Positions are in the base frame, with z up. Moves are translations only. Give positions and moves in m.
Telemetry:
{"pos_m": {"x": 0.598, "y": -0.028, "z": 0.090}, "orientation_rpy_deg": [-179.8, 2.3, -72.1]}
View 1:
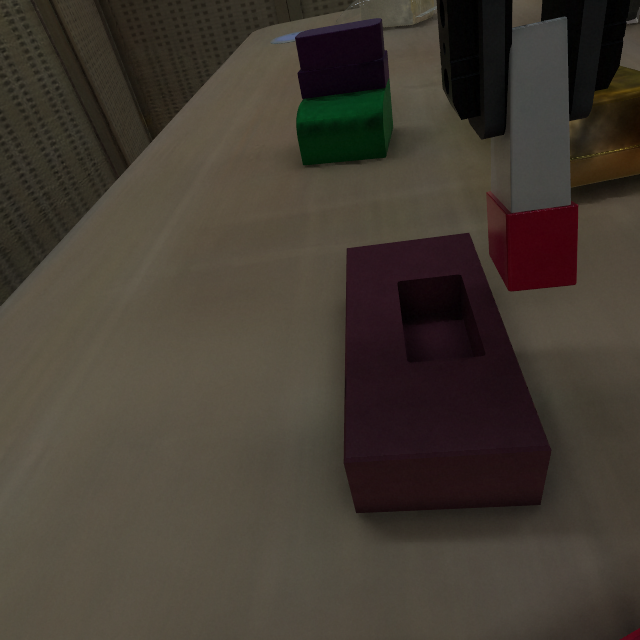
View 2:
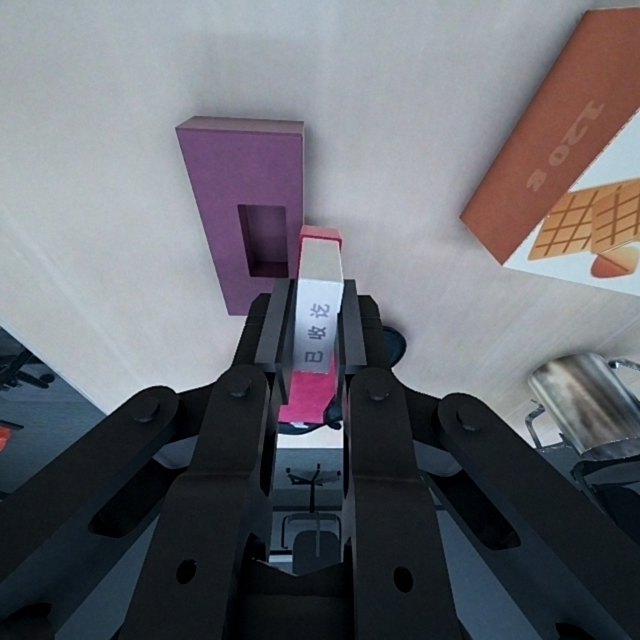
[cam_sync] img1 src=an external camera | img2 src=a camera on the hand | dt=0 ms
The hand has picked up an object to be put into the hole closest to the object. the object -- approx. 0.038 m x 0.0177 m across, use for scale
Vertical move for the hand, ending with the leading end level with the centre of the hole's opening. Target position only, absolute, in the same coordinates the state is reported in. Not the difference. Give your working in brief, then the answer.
Now at {"x": 0.598, "y": -0.028, "z": 0.090}
Move by {"x": 0.000, "y": 0.000, "z": -0.016}
x: 0.598 + 0.000 = 0.598
y: -0.028 + 0.000 = -0.028
z: 0.090 - 0.016 = 0.074
Answer: {"x": 0.598, "y": -0.028, "z": 0.074}
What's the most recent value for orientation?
[-179.8, 2.3, -72.1]
